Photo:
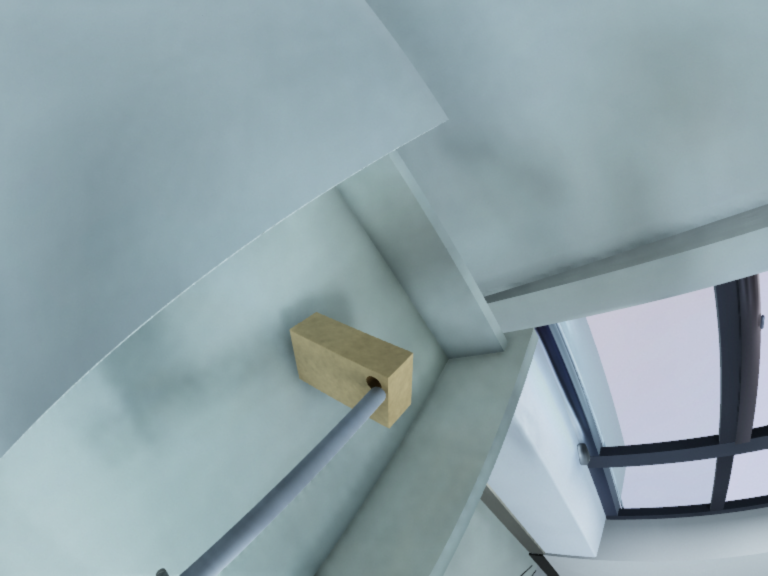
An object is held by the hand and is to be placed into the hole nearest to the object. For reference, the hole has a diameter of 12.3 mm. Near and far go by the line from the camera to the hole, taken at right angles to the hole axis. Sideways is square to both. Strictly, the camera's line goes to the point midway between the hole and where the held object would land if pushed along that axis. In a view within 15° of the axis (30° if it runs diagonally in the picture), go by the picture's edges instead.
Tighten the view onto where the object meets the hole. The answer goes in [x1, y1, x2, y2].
[340, 330, 440, 430]
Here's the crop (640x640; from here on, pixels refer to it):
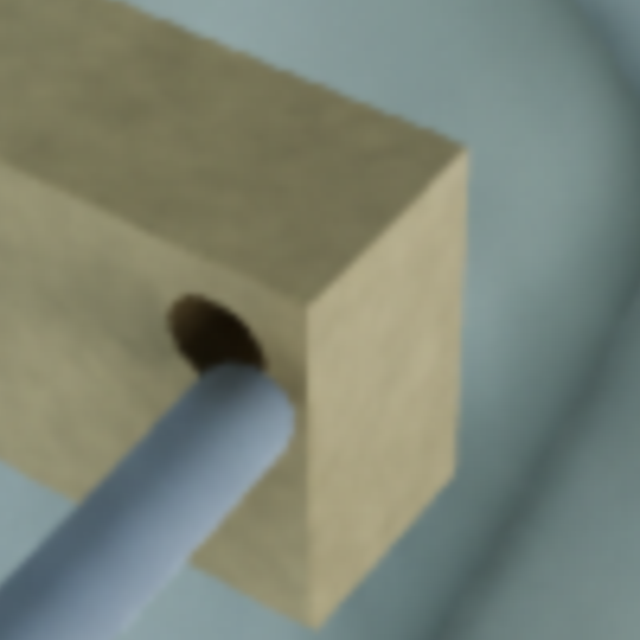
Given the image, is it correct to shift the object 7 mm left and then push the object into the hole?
No. Swing the object's rear end 2 degrees left and 5 degrees farther from the camera, pivoting on its leading end. Then make that move, and guide it straight in.
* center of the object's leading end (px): (254, 399)
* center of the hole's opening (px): (216, 344)
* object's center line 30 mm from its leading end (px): (86, 581)
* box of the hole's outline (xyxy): [168, 295, 266, 393]
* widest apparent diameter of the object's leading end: 105 px
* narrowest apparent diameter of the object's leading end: 65 px
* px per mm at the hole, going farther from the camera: 5.5
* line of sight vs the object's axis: 51 degrees
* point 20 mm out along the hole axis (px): (94, 461)
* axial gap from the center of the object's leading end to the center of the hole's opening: 2 mm
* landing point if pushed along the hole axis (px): (264, 389)
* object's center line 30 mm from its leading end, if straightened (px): (68, 583)
